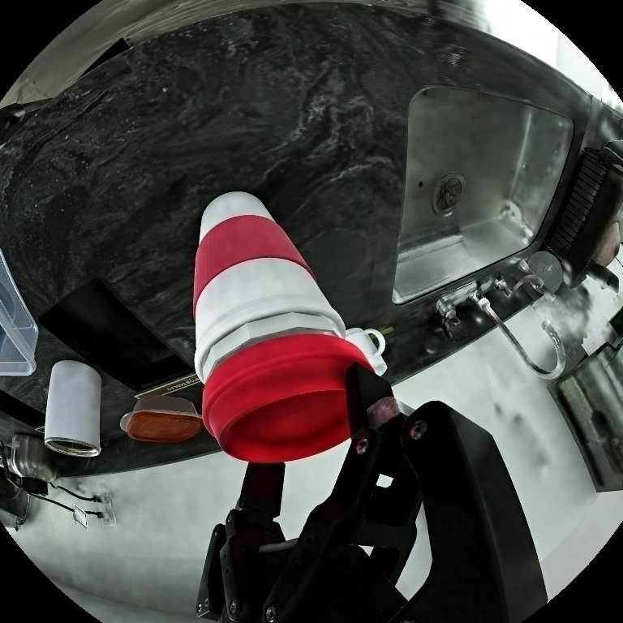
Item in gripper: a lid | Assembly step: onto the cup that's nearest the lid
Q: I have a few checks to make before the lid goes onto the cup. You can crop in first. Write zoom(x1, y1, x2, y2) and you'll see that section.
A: zoom(140, 250, 430, 540)
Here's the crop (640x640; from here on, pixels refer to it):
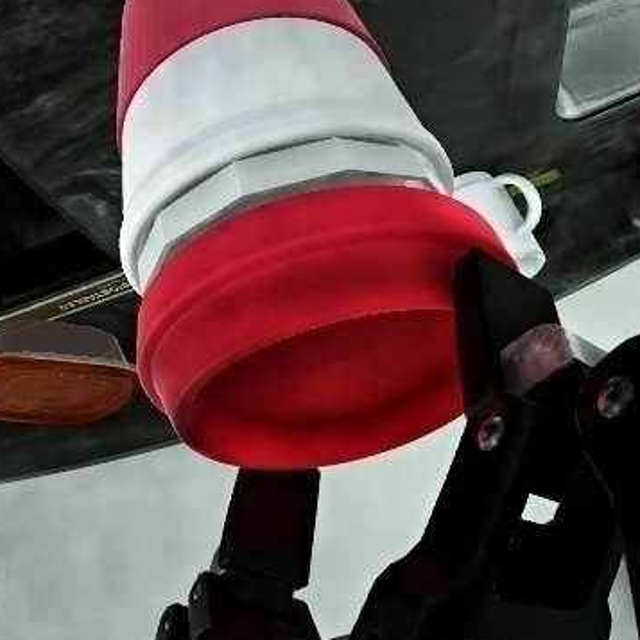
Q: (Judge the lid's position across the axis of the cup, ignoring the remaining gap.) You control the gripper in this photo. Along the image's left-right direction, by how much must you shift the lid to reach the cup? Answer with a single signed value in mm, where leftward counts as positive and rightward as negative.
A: +1 mm
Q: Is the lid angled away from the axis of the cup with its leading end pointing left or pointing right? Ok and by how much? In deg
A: Right, 3°
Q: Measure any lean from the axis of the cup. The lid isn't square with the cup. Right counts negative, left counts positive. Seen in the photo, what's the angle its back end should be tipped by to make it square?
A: -3°
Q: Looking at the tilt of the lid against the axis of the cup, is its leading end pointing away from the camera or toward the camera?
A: Away
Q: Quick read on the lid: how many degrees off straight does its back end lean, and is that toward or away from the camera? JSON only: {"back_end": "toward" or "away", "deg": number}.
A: {"back_end": "toward", "deg": 11}
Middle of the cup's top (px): [305, 273]
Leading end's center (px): [328, 322]
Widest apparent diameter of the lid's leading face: 374 px
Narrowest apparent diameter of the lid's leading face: 209 px
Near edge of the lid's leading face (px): [289, 195]
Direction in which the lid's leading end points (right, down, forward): [-0.28, -0.60, 0.74]
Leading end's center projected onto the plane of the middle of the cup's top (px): [311, 271]
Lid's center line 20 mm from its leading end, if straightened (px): [356, 398]
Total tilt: 12°
